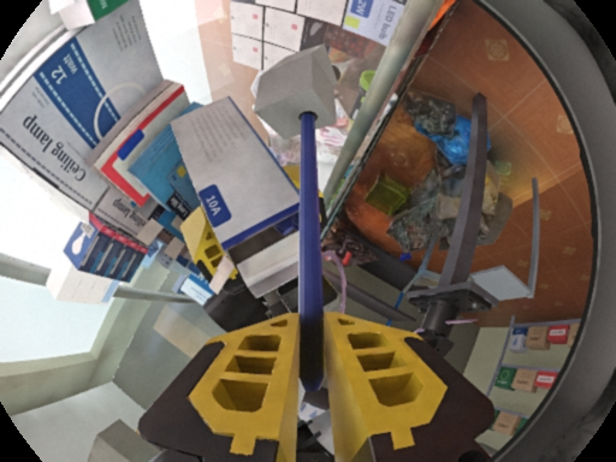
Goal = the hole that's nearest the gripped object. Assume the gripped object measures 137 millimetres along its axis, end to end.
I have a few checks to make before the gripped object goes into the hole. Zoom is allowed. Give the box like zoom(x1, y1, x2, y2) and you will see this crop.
zoom(270, 80, 400, 210)
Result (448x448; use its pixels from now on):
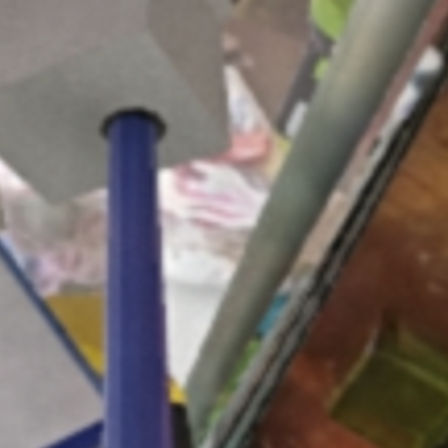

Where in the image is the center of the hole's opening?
(133, 129)

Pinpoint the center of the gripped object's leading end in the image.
(132, 131)

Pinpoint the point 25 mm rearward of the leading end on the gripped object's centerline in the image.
(134, 241)

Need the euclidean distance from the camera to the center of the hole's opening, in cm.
14.6 cm

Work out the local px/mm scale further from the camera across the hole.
3.8

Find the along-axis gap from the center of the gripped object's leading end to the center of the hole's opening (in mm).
0.8 mm

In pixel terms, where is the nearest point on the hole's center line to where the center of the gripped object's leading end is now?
(133, 132)

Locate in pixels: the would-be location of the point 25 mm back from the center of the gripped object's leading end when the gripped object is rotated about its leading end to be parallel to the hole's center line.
(131, 250)

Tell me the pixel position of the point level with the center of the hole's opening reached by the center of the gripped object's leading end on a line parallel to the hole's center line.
(132, 128)

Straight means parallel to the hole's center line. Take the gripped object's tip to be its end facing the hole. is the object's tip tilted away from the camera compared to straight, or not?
yes

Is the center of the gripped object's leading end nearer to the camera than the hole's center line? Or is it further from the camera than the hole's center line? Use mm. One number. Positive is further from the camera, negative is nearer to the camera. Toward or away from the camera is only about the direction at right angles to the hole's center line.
-0.3
